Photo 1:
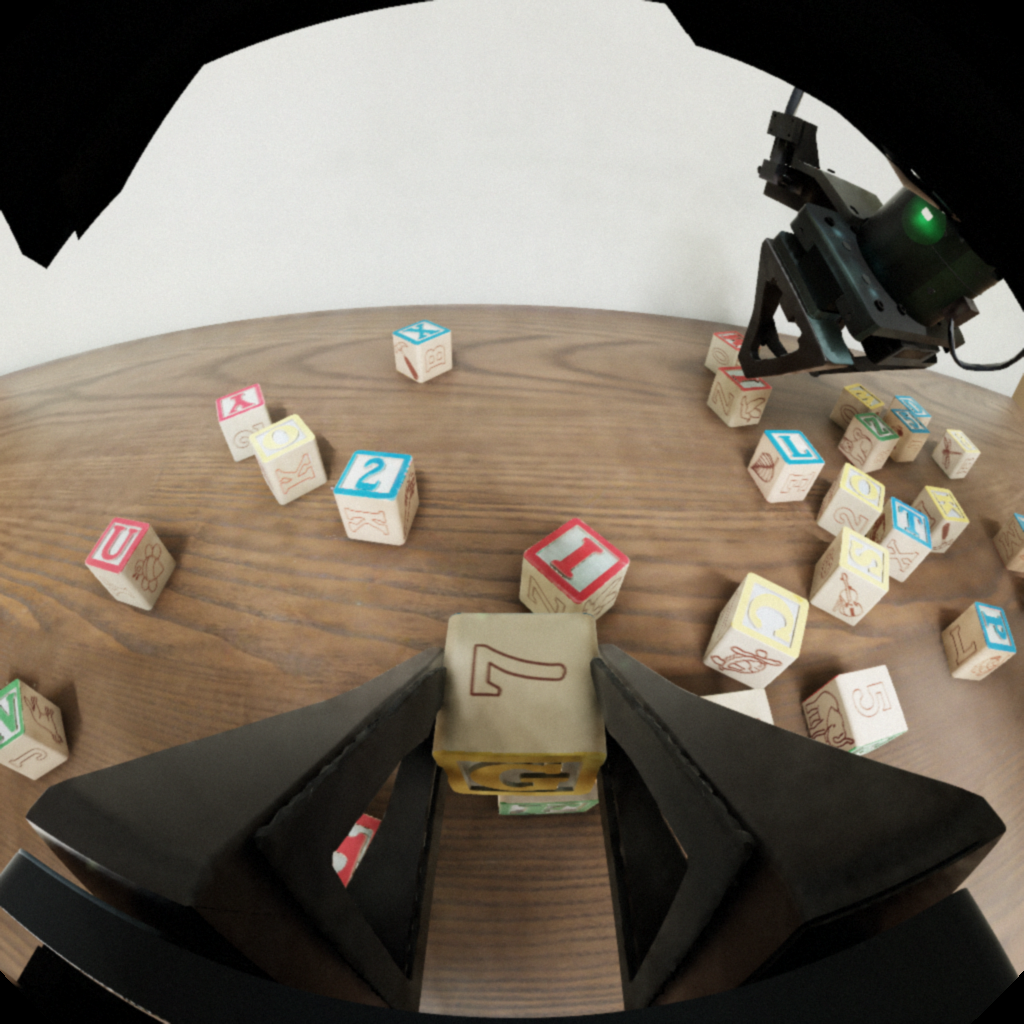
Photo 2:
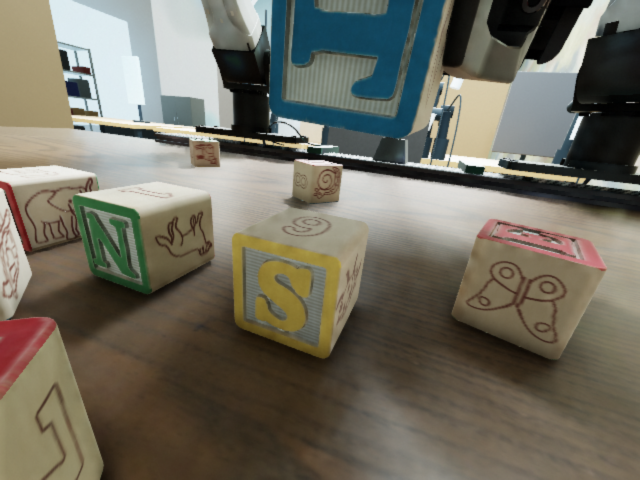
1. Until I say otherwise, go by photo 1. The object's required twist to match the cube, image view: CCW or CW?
CCW

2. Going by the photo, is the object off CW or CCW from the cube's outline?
It's off 2° CW.

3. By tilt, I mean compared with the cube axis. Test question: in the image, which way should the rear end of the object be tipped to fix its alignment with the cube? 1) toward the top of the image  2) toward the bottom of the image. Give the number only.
2

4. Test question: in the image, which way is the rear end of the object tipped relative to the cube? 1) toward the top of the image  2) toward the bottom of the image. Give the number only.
1

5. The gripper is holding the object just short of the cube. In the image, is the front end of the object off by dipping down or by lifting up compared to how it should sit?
down

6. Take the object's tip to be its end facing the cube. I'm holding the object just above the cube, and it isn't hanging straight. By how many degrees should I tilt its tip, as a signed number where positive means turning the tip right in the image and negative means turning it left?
-4°

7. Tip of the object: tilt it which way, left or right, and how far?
4° to the left

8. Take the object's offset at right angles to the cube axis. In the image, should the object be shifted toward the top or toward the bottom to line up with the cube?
Toward the top

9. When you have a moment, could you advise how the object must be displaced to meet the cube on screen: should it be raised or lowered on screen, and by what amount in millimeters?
Raised, 2.2 mm

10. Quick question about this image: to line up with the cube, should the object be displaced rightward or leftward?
It should be displaced rightward.

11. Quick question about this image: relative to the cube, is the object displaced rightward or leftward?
It's displaced leftward.

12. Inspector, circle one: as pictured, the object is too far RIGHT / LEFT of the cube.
Left
